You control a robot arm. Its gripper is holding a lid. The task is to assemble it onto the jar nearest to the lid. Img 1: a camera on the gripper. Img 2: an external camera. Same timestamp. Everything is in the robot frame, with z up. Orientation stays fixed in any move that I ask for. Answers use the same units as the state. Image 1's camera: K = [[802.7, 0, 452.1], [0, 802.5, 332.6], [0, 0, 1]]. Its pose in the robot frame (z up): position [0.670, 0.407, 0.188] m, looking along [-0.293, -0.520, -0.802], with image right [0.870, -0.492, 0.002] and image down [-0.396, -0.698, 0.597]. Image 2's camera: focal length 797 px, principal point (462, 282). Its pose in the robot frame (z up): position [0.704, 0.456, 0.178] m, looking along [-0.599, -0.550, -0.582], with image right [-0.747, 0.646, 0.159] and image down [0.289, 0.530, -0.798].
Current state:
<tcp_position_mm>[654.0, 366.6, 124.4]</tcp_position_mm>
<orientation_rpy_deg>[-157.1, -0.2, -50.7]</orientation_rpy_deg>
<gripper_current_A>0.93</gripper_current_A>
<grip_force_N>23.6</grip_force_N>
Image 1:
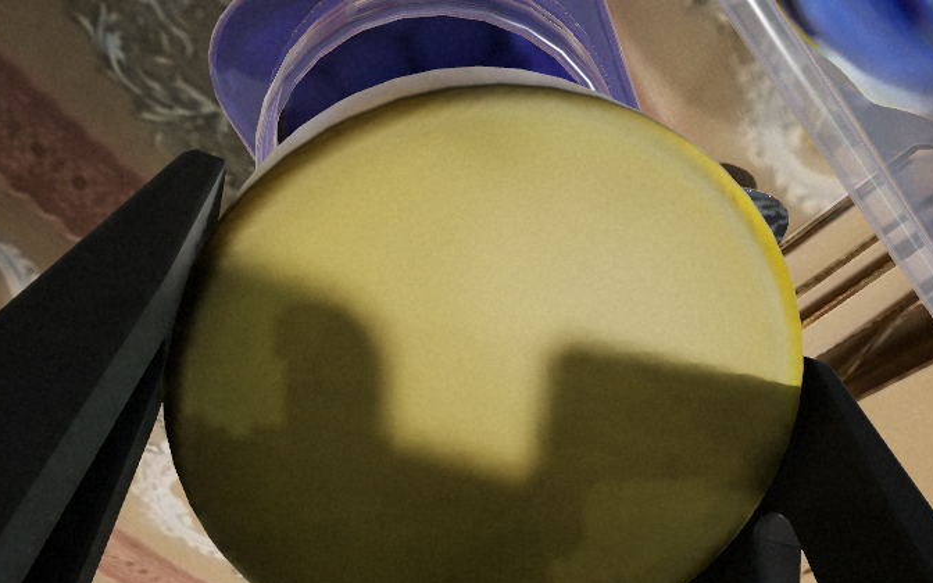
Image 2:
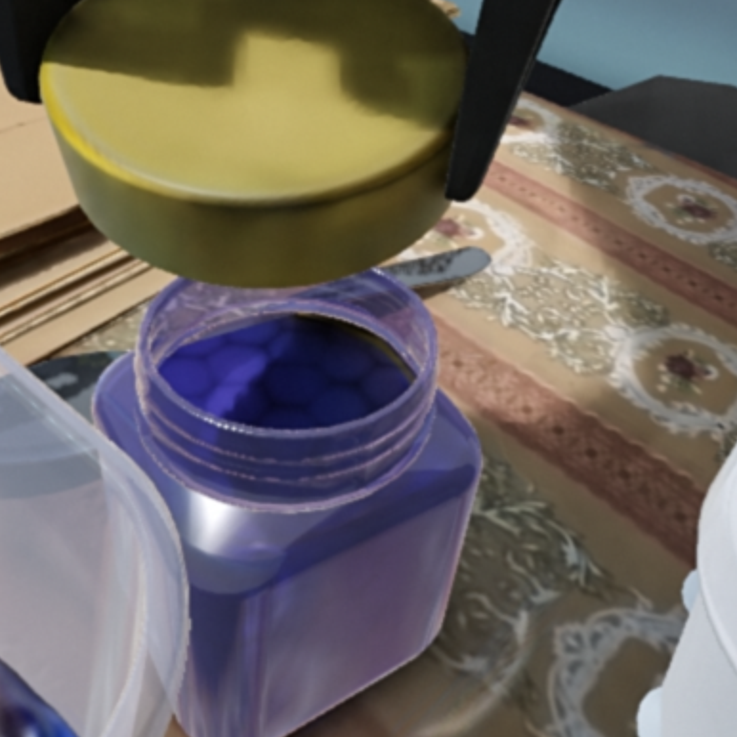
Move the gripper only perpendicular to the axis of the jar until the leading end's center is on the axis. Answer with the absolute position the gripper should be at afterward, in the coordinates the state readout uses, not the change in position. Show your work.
Now at [654.0, 366.6, 124.4]
Move by [-3.6, 2.0, 0.0]
x: 654.0 - 3.6 = 650.4
y: 366.6 + 2.0 = 368.6
z: 124.4 + 0.0 = 124.4
Answer: [650.4, 368.6, 124.4]

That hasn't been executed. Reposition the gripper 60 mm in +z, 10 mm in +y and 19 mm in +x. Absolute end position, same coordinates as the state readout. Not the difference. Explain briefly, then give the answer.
Now at [654.0, 366.6, 124.4]
Move by [19.0, 10.0, 60.0]
x: 654.0 + 19.0 = 673.0
y: 366.6 + 10.0 = 376.6
z: 124.4 + 60.0 = 184.4
Answer: [673.0, 376.6, 184.4]
